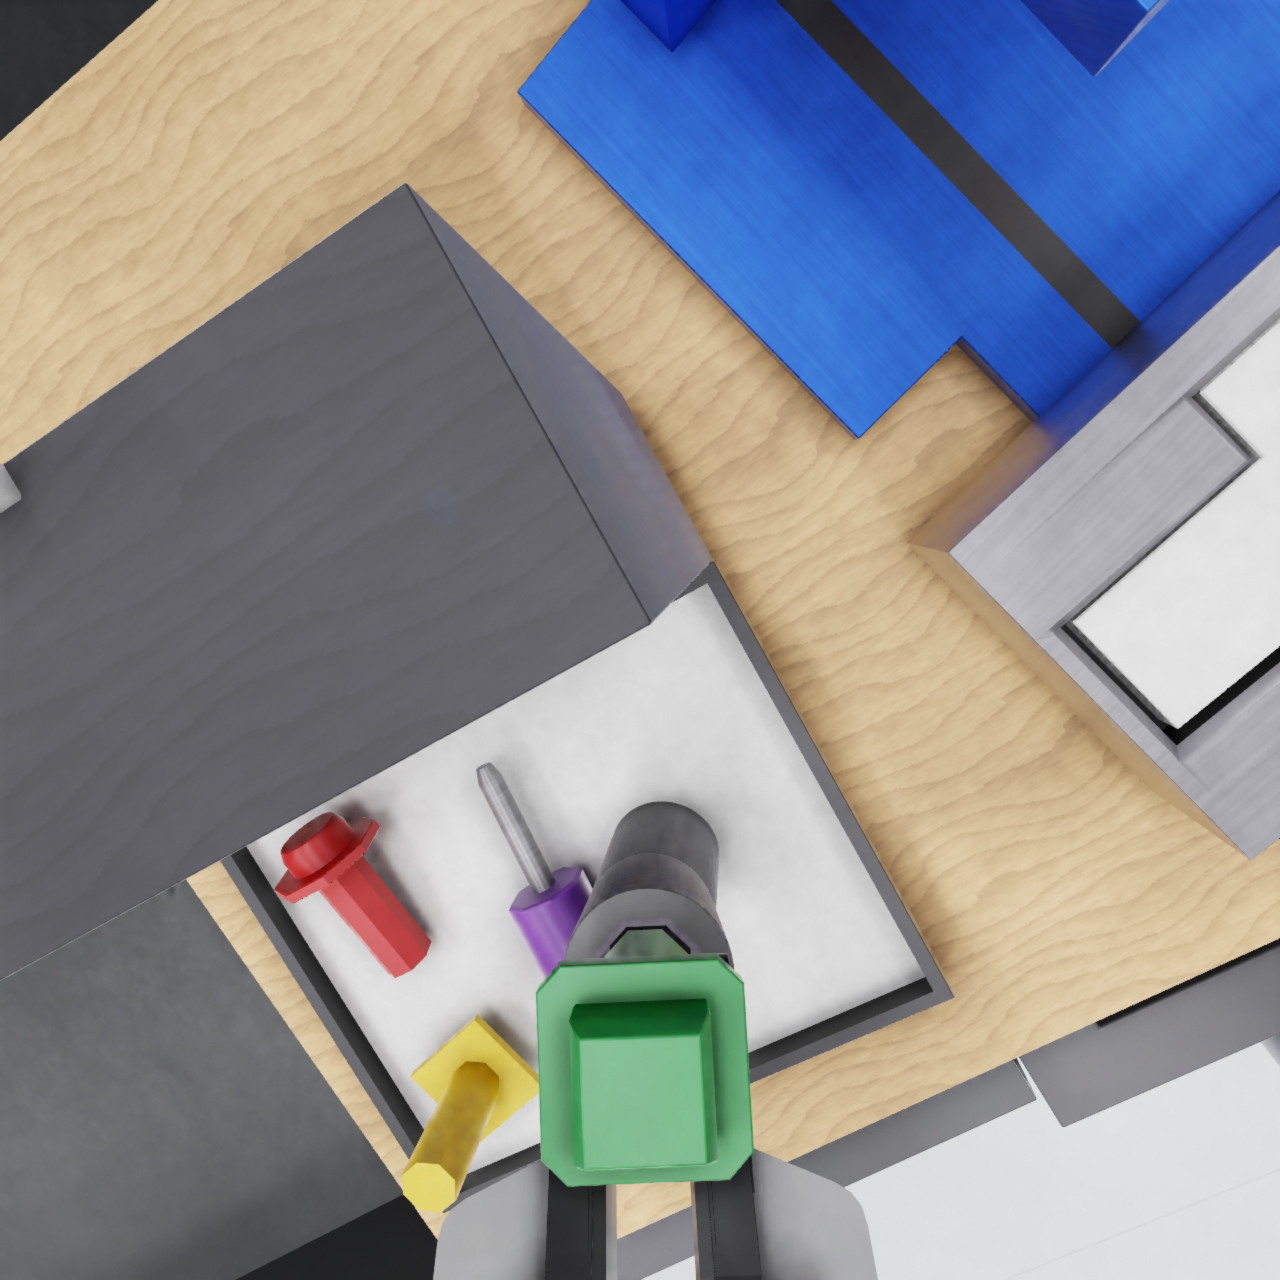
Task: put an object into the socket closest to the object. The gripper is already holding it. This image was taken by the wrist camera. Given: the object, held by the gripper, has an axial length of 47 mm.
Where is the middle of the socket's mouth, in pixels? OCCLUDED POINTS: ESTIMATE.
[648, 976]

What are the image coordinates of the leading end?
[646, 972]

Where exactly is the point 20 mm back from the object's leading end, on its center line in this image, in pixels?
[645, 1014]

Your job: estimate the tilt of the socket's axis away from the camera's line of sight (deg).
14

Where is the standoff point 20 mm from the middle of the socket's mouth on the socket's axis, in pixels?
[646, 1012]

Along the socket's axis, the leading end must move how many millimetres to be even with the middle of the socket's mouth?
Unclear when looking along the axis: roughly 1 to 18 mm. A side view would settle it.

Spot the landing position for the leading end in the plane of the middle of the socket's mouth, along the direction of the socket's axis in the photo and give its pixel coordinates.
[647, 955]

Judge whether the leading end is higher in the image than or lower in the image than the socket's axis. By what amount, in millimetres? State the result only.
3.2 mm higher

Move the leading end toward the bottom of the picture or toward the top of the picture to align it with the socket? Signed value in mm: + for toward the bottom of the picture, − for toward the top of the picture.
3.2

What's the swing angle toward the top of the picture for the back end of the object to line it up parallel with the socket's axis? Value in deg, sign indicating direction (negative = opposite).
1
